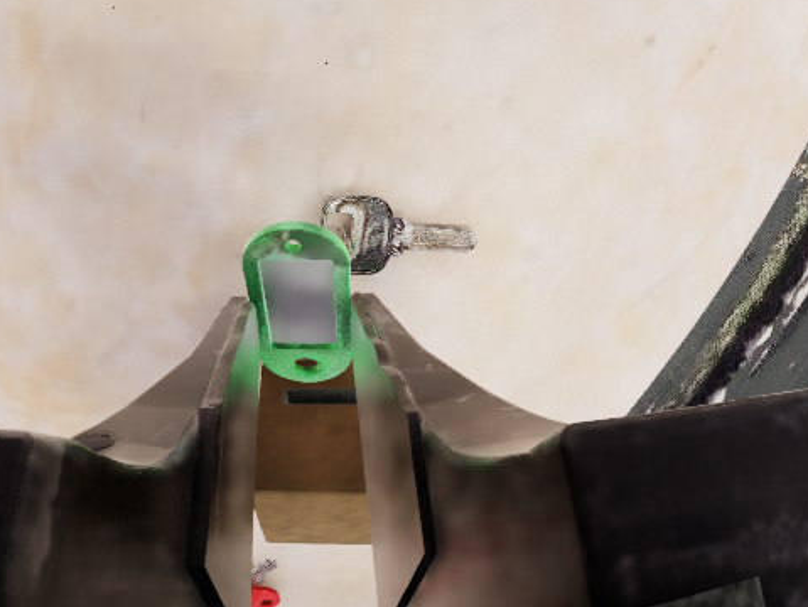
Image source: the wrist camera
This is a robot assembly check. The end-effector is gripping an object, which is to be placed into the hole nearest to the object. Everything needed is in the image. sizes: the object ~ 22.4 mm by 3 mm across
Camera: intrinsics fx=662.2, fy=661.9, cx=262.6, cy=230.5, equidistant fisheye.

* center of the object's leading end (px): (307, 378)
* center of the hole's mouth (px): (330, 396)
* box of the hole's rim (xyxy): [285, 389, 375, 403]
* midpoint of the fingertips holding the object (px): (301, 291)
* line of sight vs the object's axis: 37°
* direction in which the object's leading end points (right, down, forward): [0.11, 0.76, 0.64]
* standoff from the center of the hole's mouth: 16 mm
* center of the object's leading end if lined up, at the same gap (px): (328, 363)
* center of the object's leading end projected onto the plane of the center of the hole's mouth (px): (311, 411)
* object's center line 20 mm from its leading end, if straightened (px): (302, 329)
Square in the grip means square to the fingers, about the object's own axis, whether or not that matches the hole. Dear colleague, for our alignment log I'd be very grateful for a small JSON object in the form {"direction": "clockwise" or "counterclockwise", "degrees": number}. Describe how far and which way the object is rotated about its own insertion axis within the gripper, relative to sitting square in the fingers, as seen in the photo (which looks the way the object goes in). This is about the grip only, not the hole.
{"direction": "clockwise", "degrees": 7}
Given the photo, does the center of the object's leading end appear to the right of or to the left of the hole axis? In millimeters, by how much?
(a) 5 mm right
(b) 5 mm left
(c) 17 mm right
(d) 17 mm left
b
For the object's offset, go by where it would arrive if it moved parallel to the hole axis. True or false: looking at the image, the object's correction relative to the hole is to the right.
True
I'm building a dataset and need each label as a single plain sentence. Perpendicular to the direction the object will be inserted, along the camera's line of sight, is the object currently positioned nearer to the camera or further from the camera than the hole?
It is positioned nearer to the camera.
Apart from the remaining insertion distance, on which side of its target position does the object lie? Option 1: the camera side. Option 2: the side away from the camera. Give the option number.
1
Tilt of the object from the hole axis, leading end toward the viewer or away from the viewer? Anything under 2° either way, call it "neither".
toward
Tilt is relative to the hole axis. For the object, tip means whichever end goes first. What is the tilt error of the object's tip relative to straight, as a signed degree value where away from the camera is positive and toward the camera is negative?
-4°
